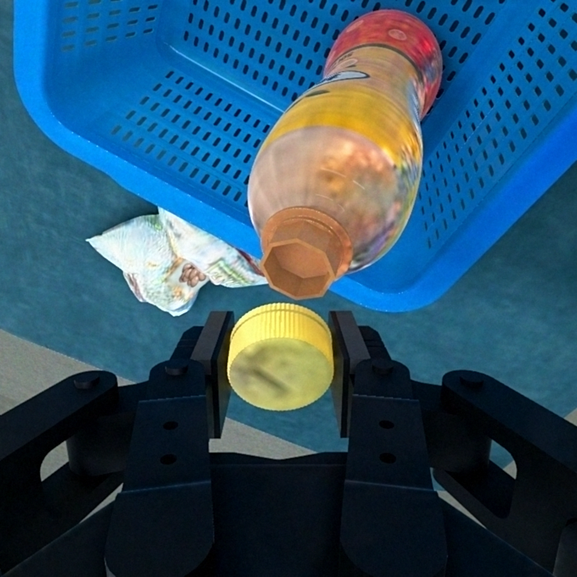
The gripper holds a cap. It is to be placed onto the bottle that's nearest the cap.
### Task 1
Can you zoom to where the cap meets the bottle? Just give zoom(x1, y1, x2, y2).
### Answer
zoom(220, 200, 440, 420)
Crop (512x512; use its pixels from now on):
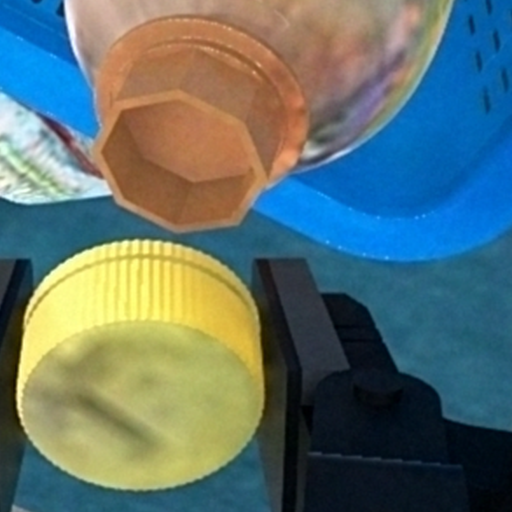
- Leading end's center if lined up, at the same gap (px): (132, 274)
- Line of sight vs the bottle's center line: 41 degrees
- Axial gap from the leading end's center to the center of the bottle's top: 22.3 mm
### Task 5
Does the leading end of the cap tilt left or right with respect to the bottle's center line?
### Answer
Left
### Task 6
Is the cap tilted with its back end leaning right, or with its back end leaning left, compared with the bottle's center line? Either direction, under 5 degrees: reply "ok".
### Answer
Right
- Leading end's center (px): (142, 333)
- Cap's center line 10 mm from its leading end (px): (142, 388)
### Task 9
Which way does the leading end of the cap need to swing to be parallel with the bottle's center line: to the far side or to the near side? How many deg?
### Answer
Near side, 10 degrees
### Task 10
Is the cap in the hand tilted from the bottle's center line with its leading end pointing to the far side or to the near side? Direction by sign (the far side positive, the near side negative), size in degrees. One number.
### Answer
+10
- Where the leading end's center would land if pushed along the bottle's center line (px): (184, 222)
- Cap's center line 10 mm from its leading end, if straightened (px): (120, 391)
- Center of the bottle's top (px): (177, 165)
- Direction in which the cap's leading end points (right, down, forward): [-0.01, -0.58, 0.82]
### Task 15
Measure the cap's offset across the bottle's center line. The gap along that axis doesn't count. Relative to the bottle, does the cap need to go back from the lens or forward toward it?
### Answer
Forward toward the lens, 9.6 mm.
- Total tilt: 17 degrees
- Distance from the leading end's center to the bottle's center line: 10.3 mm
